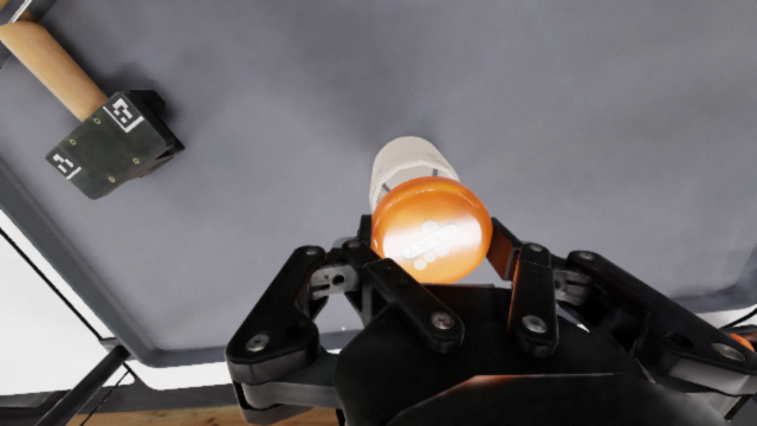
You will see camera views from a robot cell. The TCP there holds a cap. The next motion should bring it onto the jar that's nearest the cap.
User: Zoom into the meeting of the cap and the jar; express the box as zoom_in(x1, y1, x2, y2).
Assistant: zoom_in(300, 140, 520, 360)
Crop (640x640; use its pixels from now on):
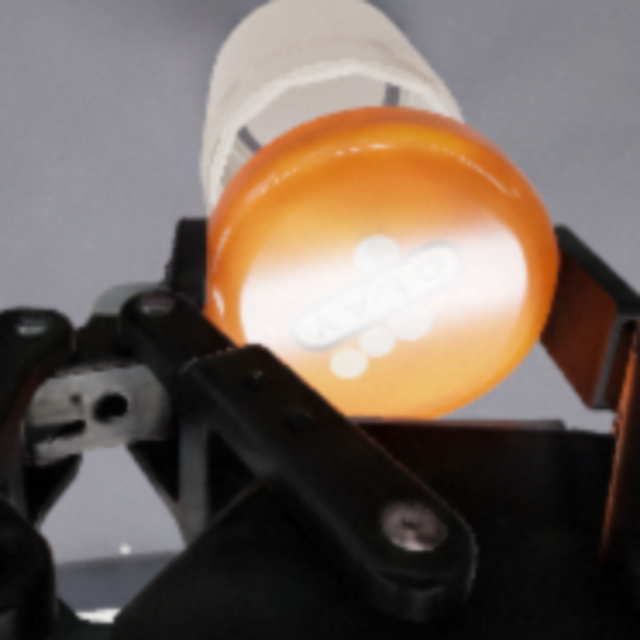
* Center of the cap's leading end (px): [369, 264]
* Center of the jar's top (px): [341, 195]
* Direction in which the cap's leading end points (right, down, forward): [0.00, -0.45, 0.89]
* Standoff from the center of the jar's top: 26.7 mm
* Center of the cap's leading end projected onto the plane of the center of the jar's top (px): [352, 210]

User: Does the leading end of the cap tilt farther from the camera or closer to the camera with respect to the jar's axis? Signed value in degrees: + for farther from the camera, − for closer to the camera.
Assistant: -1

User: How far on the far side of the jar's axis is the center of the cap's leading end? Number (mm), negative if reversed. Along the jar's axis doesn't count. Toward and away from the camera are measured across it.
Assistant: 4.8

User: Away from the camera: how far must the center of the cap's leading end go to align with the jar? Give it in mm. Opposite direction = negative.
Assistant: -4.8
